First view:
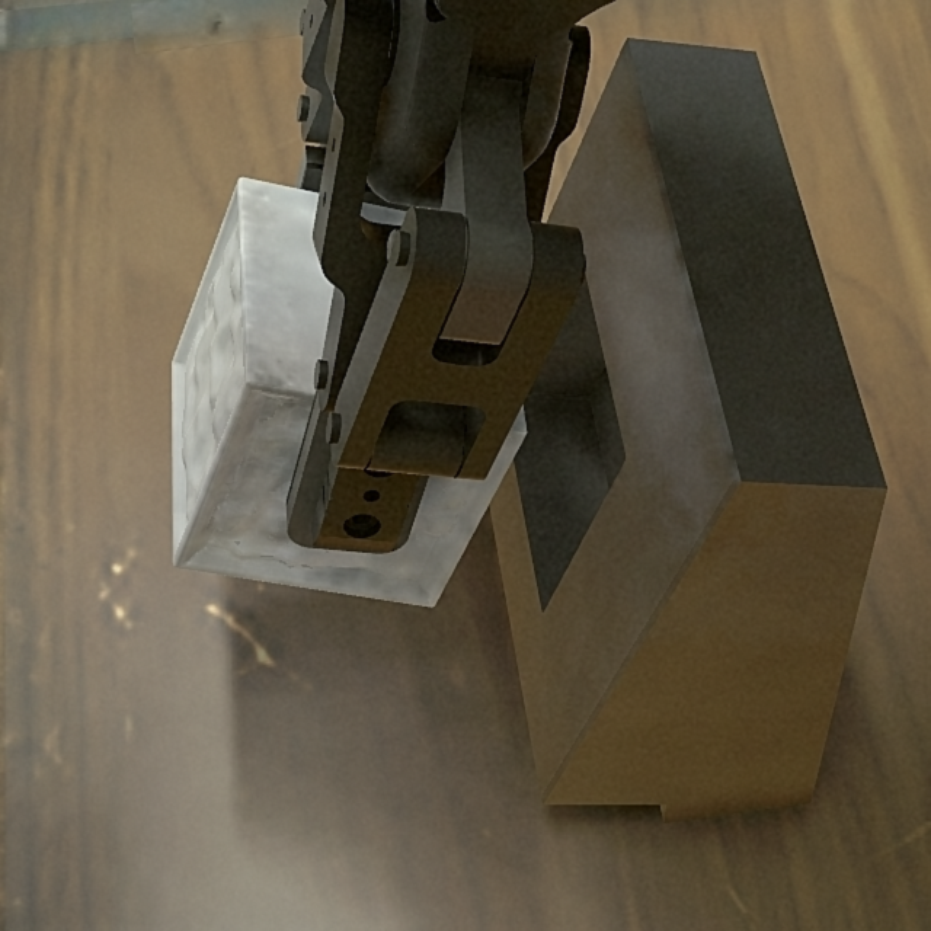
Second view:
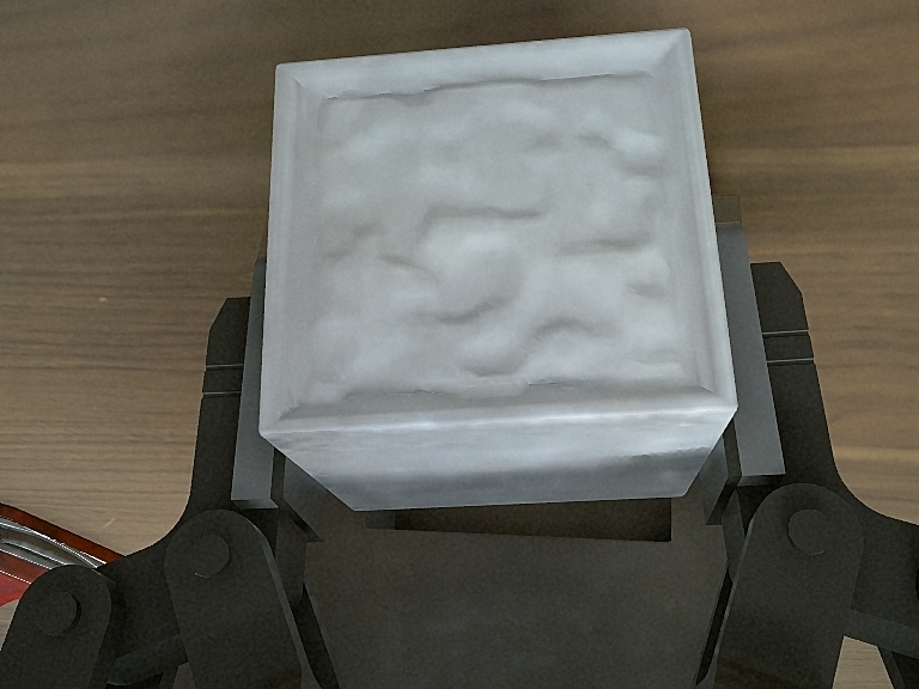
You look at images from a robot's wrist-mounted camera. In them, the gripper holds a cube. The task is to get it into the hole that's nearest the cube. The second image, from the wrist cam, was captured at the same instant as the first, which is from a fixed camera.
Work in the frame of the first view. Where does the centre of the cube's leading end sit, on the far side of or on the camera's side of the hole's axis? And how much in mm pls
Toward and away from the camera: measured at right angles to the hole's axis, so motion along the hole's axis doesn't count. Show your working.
The first view: leading end at [468, 419], hole at [558, 422]
The second view: leading end at [509, 357], hole at [522, 398]
Let g be the gap along the axis, d the offset away from the first view's camera, and s the offset downward in the first view
s ≈ 0.2 mm
In the first view it looks 17.4 mm out along the axis: 0.94 g + 0.33 d = 17.4
In the second view it looks 0.3 mm across the axis (right is positive): 0.86 d - 0.51 s = 0.3
Solving: g = 18.3 mm, d = 0.5 mm
Answer: 0.5 mm to the far side

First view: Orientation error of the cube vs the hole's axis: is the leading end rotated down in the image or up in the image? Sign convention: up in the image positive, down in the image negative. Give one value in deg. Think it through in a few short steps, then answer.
Leading end at [468, 419]
50 mm back along its center line: [215, 371]
If it were straight, that would be at [210, 405]
The difference has a component of 33.7 px up in the image
At about 5.41 px/mm, that's 33.7 / 5.41 = 6.2 mm
Its back end leans asin(6.2 / 50) = 7° that way, so its leading end points down in the image
Answer: -7

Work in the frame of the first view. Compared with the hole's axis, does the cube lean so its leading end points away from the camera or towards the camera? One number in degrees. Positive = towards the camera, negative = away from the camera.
-1

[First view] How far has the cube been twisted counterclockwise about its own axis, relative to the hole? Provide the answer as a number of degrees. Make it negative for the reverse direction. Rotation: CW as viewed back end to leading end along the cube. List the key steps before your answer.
Across its leading end, its midline runs from [423, 504] to [515, 327]
Matched to the hole, that would run from [423, 494] to [516, 337]
So it's rolled about 6° counterclockwise
Answer: 6
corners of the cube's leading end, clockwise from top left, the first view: [500, 229], [532, 433], [435, 609], [413, 406]
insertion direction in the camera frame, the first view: [0.95, 0.04, 0.29]
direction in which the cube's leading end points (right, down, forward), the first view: [0.93, 0.17, 0.32]
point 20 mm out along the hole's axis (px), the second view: [507, 355]
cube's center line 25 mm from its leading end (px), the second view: [499, 303]
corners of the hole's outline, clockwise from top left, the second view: [397, 278], [672, 275], [672, 542], [364, 528]
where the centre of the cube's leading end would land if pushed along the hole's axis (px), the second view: [523, 396]
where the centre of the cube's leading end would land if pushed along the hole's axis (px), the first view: [557, 423]
